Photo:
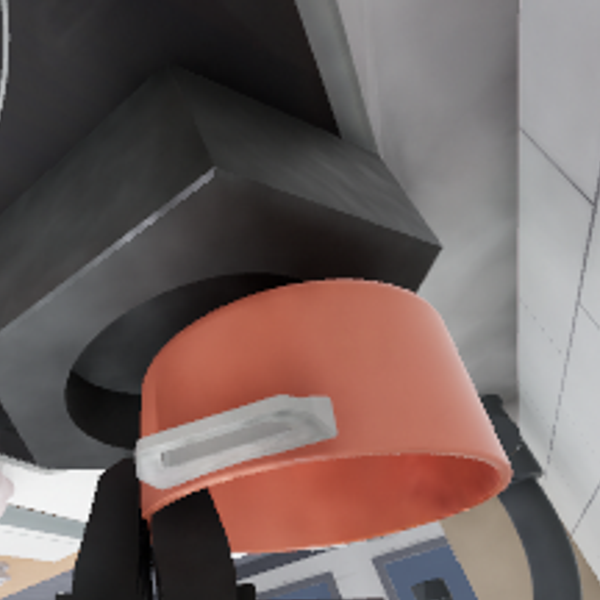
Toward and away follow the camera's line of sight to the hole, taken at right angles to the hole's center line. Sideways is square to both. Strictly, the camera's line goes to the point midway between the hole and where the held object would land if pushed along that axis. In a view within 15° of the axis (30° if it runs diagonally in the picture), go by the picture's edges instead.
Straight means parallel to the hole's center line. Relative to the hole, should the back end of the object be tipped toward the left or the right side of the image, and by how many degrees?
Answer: Toward the right side, 9 degrees
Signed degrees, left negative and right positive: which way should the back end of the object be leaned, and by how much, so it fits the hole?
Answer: +9°
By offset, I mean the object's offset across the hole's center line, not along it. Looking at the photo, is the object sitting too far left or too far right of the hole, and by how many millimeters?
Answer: Too far right, 22.0 mm
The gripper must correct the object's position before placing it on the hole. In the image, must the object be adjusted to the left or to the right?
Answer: To the left
